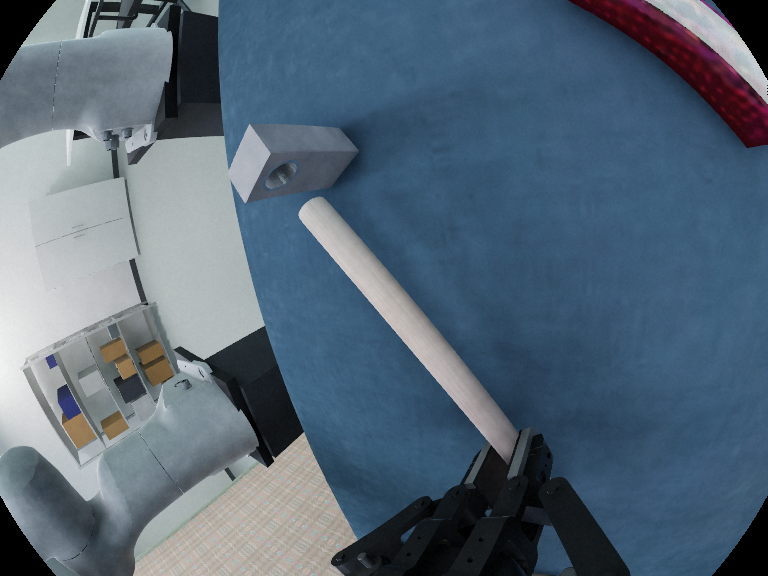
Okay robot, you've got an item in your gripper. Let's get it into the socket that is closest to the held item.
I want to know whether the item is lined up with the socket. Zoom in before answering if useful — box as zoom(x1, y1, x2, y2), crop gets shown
zoom(200, 140, 380, 320)
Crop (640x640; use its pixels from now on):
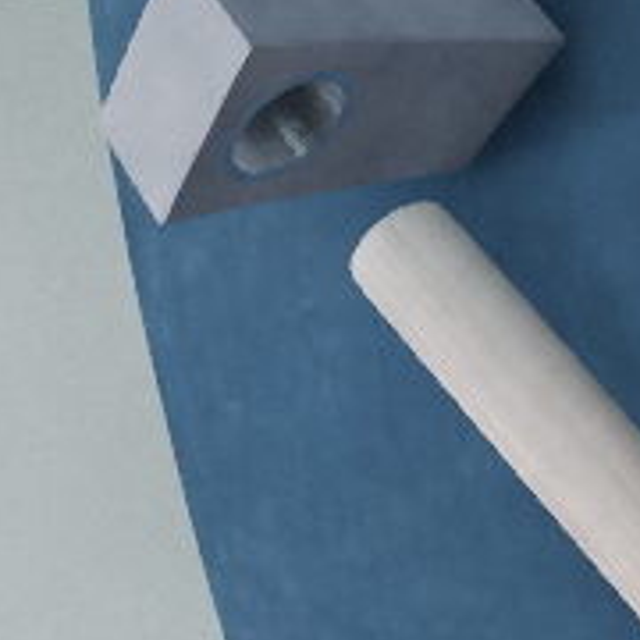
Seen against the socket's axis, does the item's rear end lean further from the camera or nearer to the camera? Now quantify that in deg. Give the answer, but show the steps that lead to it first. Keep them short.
If it were straight, the item would be seen about 67° from end-on
It's seen about 70° from end-on
Its rear end leans 70 - 67 = 3° further from the camera, so its leading end points nearer to the camera
Answer: further, 3°
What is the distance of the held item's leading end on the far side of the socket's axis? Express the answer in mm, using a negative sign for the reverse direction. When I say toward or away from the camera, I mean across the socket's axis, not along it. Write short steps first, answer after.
Leading end at (388, 232), socket at (289, 127)
Gap along the axis ≈ 20.0 mm
Pushed straight in, it lands at (311, 125)
Its miss has a component of 11.3 px further from the camera
Scale that way ≈ 3.69 px/mm
Offset = 11.3 / 3.69 = 3.1 mm
Answer: 3.1
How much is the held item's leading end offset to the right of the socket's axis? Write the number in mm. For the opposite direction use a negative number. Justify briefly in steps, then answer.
Leading end at (388, 232), socket at (289, 127)
Gap along the axis ≈ 20.0 mm
Pushed straight in, it lands at (311, 125)
Its miss has a component of 18.9 px to the right
Scale that way ≈ 7.54 px/mm
Offset = 18.9 / 7.54 = 2.5 mm
Answer: 2.5
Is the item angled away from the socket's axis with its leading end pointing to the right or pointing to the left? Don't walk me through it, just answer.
left
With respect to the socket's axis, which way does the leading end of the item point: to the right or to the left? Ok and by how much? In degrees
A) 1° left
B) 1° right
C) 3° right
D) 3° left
D
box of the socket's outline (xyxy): [233, 80, 343, 172]
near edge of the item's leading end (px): (378, 216)
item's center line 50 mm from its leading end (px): (636, 534)
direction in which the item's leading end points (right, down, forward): [-0.64, -0.77, -0.02]
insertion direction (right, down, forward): [-0.60, -0.80, 0.04]
